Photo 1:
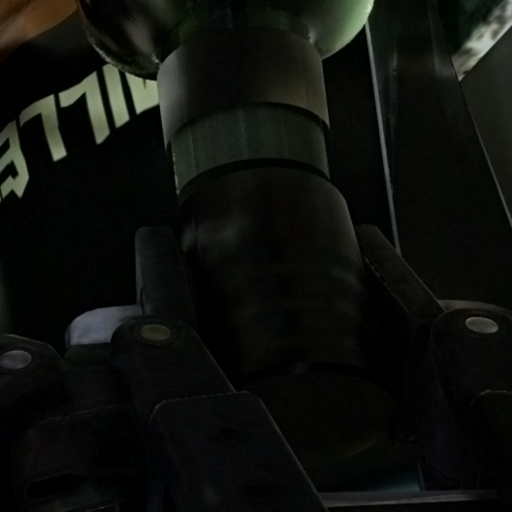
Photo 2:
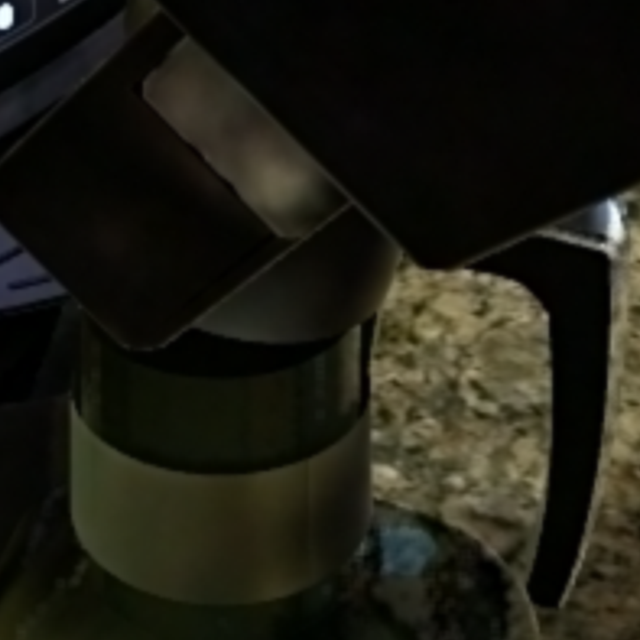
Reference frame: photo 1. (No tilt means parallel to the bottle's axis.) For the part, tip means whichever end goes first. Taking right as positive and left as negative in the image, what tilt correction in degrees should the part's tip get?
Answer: 3°
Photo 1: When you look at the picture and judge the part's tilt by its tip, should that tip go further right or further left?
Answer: The tip should go further right.
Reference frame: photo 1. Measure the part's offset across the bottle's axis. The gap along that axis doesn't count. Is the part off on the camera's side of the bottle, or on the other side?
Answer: the camera's side
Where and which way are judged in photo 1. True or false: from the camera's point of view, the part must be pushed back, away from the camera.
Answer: True
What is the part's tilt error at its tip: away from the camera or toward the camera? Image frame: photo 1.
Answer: The tip is off by 14° away from the camera.
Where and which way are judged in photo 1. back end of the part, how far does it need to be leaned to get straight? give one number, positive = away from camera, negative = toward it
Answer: +14°
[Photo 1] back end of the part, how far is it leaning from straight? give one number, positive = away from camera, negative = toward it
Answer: -14°
